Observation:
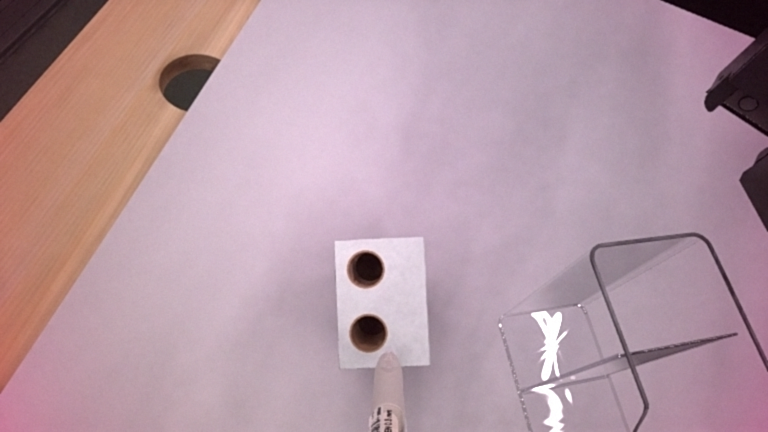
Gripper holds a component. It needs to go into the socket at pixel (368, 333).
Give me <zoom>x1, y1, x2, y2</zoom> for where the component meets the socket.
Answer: <zoom>340, 260, 480, 400</zoom>
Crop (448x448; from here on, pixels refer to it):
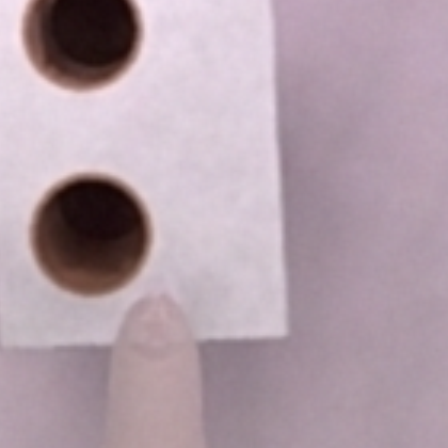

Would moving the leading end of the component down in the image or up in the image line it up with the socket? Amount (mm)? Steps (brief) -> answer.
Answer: Leading end at (156, 289), socket at (91, 234)
Gap along the axis ≈ 6.8 mm
Pushed straight in, it lands at (156, 279)
Its miss has a component of 45.3 px down in the image
Scale that way ≈ 7.97 px/mm
Offset = 45.3 / 7.97 = 5.7 mm
=> 5.7 mm up

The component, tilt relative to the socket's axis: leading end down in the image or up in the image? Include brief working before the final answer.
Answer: Leading end at (156, 289)
30 mm back along its center line: (154, 392)
If it were straight, that would be at (153, 343)
The difference has a component of 50.0 px down in the image
At about 9.63 px/mm, that's 50.0 / 9.63 = 5.2 mm
Its rear end leans asin(5.2 / 30) = 10° that way, so its leading end points up in the image
=> Up

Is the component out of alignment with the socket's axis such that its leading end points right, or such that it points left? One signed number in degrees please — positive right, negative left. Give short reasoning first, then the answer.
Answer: Leading end at (156, 289)
30 mm back along its center line: (154, 392)
If it were straight, that would be at (153, 343)
The difference has a component of 1.9 px right
At about 9.47 px/mm, that's 1.9 / 9.47 = 0.2 mm
Its rear end leans asin(0.2 / 30) = 0° that way
=> 0

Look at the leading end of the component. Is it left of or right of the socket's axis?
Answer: Right
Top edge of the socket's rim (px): (91, 178)
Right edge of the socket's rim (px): (146, 234)
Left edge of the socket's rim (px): (35, 234)
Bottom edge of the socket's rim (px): (90, 290)
